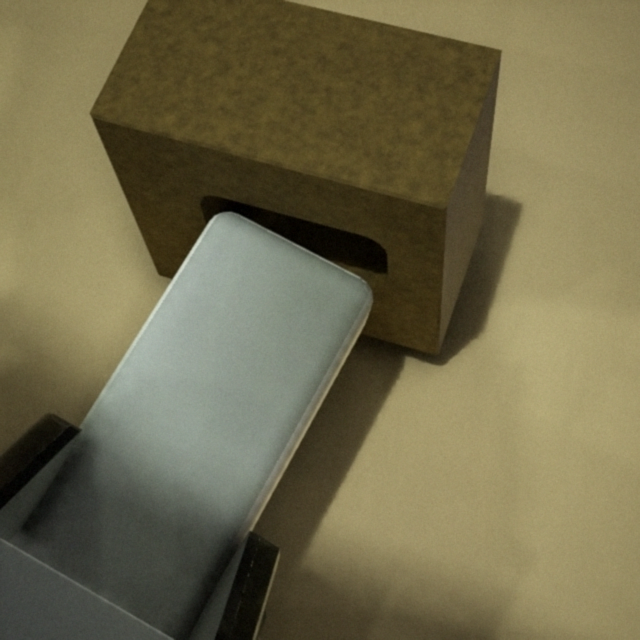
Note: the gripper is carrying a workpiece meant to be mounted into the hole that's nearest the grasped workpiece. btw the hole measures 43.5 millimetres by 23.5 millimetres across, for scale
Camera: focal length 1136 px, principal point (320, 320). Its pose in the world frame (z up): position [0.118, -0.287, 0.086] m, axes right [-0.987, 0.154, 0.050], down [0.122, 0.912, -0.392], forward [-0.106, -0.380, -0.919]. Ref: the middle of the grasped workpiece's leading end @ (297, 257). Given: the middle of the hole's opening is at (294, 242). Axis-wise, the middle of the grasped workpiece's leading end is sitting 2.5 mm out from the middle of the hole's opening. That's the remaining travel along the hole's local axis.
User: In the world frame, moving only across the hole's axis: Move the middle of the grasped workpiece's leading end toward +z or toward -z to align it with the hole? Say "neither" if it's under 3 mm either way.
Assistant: neither
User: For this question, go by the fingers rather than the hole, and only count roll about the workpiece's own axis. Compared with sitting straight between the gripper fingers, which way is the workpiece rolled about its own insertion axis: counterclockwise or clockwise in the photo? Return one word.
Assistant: counterclockwise
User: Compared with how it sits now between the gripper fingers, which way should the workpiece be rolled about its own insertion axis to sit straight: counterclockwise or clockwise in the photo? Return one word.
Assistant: clockwise
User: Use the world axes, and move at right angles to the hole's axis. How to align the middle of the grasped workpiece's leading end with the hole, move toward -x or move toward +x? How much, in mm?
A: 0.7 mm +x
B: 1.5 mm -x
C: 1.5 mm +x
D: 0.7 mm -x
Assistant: C
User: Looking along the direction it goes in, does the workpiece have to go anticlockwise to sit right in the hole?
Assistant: Yes
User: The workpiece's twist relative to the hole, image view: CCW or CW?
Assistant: CW
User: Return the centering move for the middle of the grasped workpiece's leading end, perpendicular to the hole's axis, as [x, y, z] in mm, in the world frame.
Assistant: [1.5, -0.8, 1.2]
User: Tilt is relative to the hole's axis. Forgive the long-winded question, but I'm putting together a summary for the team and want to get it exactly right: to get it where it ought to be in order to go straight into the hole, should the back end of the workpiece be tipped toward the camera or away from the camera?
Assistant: Toward
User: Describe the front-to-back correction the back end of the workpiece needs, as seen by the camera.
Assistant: Leaning toward the camera
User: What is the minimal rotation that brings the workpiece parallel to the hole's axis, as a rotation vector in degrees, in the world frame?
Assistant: [1, -1, 8]
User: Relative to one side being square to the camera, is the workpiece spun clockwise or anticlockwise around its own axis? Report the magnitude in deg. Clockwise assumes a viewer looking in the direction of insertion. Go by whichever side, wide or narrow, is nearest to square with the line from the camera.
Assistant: Anticlockwise, 8°
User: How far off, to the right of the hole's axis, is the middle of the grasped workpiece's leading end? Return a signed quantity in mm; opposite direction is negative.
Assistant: 1.9
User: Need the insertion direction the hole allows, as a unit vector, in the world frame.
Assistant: [-0.47, -0.88, 0.00]
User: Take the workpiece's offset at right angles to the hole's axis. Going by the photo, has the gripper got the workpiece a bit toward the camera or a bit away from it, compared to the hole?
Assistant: A bit away from the camera, 0.9 mm.
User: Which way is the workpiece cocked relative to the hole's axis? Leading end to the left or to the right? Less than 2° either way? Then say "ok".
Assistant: Right
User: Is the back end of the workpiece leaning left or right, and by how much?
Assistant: Left, 8°
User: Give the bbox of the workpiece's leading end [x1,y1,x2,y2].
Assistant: [224, 206, 375, 305]
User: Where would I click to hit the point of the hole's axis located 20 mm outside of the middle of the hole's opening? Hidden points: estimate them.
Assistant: (262, 320)
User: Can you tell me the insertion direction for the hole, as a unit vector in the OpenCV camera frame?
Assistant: [0.33, -0.86, 0.39]
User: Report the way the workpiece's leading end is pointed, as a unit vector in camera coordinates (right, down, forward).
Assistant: [0.46, -0.81, 0.35]
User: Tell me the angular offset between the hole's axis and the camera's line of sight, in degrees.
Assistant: 64°
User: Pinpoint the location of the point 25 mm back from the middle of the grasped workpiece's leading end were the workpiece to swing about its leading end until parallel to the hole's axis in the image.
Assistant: (258, 355)
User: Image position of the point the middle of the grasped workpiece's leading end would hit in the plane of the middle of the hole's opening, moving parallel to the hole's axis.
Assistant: (301, 247)
